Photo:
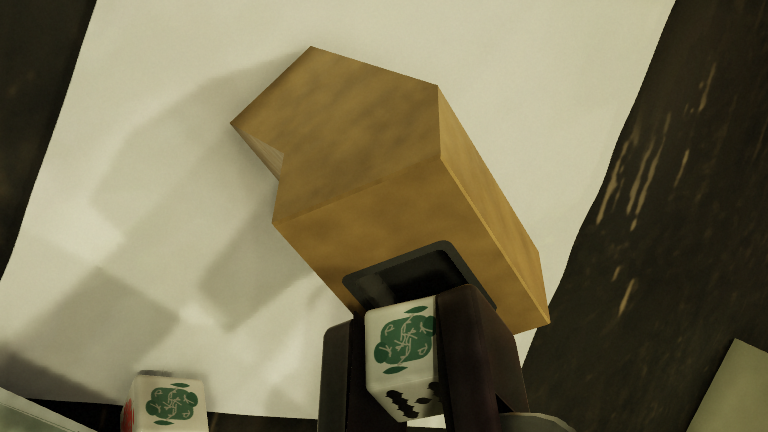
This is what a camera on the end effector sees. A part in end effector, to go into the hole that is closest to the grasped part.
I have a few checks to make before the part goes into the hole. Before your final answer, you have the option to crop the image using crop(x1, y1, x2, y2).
crop(290, 130, 560, 400)
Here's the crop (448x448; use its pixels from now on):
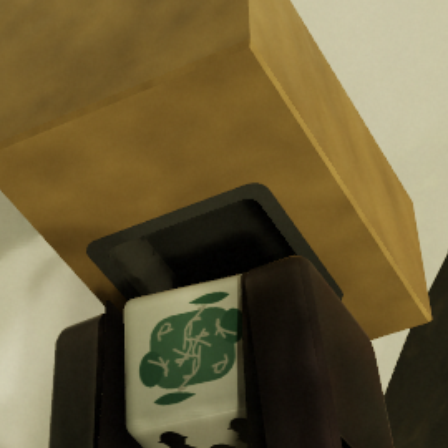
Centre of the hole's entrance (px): [216, 274]
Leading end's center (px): [212, 315]
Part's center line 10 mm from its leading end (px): [218, 396]
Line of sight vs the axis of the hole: 49°
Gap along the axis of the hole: 8.0 mm
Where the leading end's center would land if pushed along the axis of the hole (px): [212, 262]
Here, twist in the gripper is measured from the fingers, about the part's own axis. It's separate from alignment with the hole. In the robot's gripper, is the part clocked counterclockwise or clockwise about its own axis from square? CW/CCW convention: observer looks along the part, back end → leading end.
Clockwise
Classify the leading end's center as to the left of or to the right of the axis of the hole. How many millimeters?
0.5 mm left
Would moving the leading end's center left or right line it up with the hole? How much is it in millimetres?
0.5 mm right
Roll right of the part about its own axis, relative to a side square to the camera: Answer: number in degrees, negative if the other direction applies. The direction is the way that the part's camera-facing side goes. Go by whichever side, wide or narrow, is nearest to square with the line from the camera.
-16
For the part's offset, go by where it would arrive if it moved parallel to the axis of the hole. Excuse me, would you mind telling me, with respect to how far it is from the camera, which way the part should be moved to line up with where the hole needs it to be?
Farther from the camera
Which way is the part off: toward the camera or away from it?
Toward the camera, 2.1 mm.
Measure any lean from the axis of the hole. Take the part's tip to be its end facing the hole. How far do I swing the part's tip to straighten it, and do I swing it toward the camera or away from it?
9°, away from the camera
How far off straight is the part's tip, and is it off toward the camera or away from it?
9°, toward the camera
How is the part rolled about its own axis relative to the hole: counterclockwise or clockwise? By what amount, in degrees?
9° clockwise
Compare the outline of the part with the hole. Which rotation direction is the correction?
Counterclockwise
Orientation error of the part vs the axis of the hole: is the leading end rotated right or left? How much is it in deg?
3° left
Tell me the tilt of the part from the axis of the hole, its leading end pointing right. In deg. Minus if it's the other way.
-3
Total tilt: 10°
